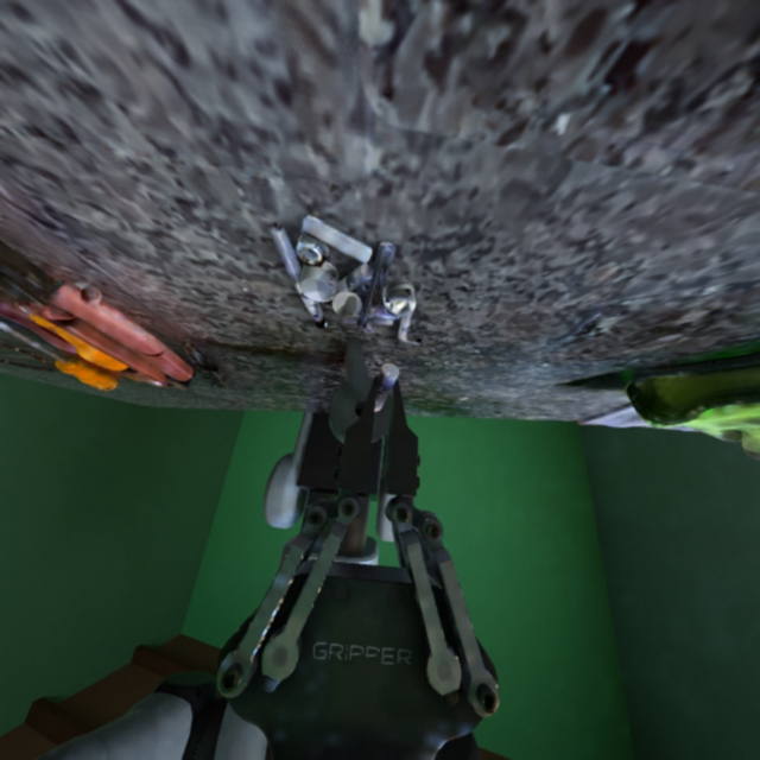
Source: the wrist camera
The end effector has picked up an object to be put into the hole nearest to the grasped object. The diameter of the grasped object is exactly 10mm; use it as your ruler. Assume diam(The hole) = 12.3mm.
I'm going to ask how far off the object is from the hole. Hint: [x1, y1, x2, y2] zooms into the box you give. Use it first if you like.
[300, 340, 420, 460]
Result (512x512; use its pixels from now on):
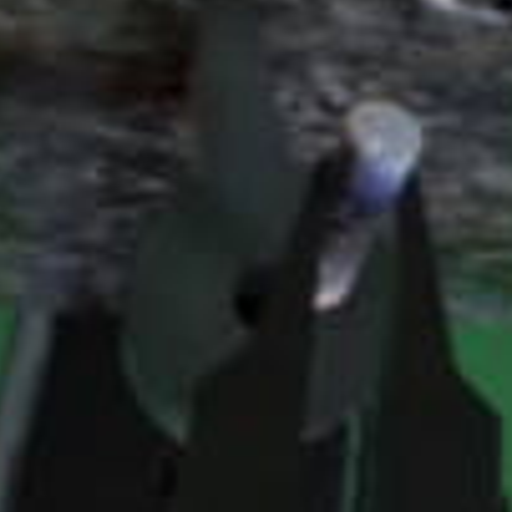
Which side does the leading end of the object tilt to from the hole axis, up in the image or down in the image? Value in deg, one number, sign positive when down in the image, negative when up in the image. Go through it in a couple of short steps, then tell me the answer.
Leading end at (315, 279)
30 mm back along its center line: (357, 188)
If it were straight, that would be at (355, 228)
The difference has a component of 41.3 px up in the image
At about 7.19 px/mm, that's 41.3 / 7.19 = 5.7 mm
Its back end leans asin(5.7 / 30) = 11° that way, so its leading end points down in the image
Answer: +11
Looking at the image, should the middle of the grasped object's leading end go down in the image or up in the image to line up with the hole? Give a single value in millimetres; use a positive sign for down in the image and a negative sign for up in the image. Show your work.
Leading end at (315, 279), hole at (268, 296)
Gap along the axis ≈ 10.5 mm
Pushed straight in, it lands at (304, 293)
Its miss has a component of 4.7 px up in the image
Scale that way ≈ 5.91 px/mm
Offset = 4.7 / 5.91 = 0.8 mm
Answer: +0.8
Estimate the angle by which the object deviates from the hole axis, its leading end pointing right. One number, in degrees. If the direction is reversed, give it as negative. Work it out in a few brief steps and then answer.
Leading end at (315, 279)
30 mm back along its center line: (357, 188)
If it were straight, that would be at (355, 228)
The difference has a component of 3.1 px right
At about 7.36 px/mm, that's 3.1 / 7.36 = 0.4 mm
Its back end leans asin(0.4 / 30) = 1° that way, so its leading end points left
Answer: -1
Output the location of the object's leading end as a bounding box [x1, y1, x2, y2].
[284, 250, 346, 308]
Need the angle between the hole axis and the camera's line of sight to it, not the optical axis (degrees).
14°
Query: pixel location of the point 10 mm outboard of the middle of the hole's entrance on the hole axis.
(276, 282)
